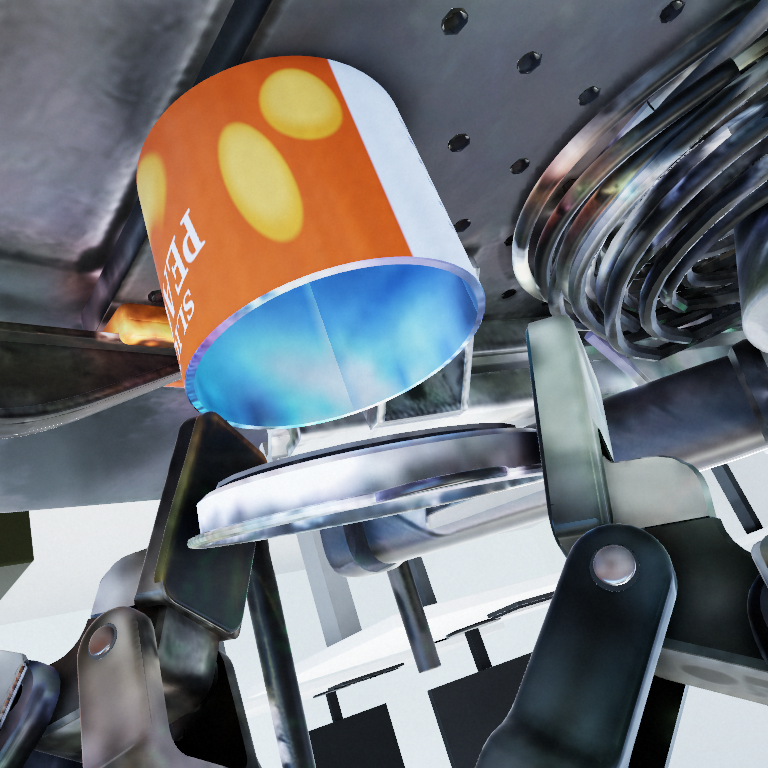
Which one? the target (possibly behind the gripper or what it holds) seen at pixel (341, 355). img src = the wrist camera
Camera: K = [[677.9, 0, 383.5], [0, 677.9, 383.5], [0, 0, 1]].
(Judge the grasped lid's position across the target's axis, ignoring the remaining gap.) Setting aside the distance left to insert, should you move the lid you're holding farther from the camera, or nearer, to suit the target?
Farther
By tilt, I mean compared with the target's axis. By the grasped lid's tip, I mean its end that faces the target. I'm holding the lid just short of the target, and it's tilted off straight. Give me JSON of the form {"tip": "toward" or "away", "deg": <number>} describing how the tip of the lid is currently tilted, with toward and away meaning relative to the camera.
{"tip": "toward", "deg": 11}
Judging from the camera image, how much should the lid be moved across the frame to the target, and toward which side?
1.4 mm toward the right
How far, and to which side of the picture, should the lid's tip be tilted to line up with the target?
7° to the left
